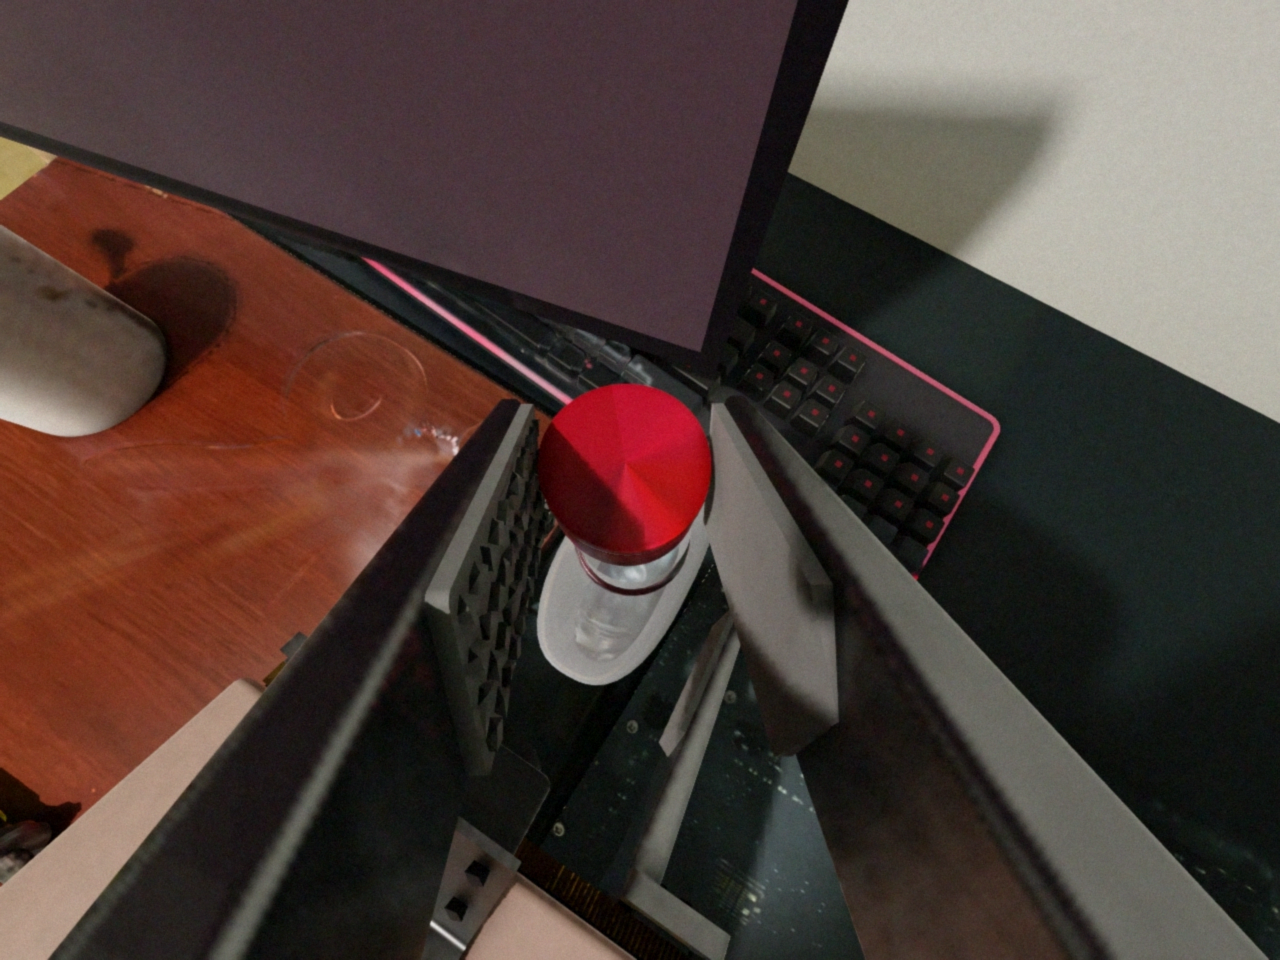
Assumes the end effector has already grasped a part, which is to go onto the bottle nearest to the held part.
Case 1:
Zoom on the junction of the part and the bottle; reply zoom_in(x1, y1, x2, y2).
zoom_in(490, 370, 740, 620)
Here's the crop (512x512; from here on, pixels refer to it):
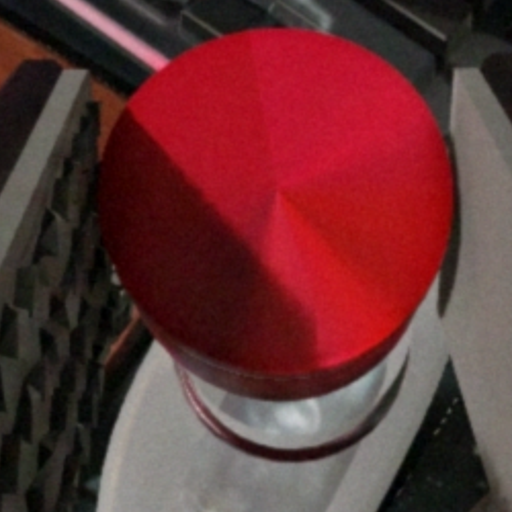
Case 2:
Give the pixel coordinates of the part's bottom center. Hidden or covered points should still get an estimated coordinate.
(278, 245)
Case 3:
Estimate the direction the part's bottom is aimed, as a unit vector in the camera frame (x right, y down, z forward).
[-0.03, 0.27, 0.96]
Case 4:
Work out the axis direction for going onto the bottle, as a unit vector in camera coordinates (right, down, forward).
[-0.03, 0.28, 0.96]
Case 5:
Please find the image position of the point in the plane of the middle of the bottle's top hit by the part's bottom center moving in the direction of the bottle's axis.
(278, 265)
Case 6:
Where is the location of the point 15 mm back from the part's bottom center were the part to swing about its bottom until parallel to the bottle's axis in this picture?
(278, 199)
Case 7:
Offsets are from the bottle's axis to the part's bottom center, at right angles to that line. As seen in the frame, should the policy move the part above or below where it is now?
Below
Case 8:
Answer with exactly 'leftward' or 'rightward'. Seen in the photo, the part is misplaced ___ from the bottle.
leftward
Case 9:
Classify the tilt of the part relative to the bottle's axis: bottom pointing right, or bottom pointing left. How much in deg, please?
0°
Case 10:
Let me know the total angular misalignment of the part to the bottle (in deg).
0°
